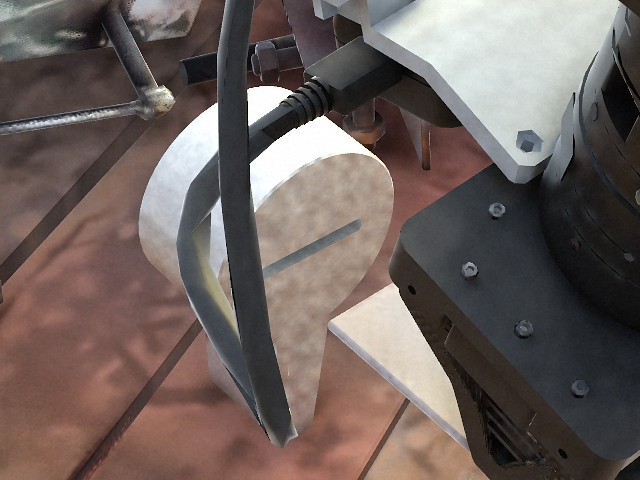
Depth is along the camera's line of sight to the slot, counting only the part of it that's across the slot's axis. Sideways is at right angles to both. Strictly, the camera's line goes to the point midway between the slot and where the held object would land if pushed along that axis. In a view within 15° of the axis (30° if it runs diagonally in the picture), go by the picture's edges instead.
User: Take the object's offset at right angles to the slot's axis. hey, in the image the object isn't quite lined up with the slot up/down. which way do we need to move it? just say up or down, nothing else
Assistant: down
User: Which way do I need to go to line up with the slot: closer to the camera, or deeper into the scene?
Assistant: Closer to the camera.
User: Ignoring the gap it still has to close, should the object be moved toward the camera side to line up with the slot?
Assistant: Yes
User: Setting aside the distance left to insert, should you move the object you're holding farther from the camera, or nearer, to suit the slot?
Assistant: Nearer
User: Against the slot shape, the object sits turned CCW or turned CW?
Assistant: CCW
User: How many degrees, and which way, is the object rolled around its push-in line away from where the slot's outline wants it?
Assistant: 4° counterclockwise.
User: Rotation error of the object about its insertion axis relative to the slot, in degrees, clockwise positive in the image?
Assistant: -4
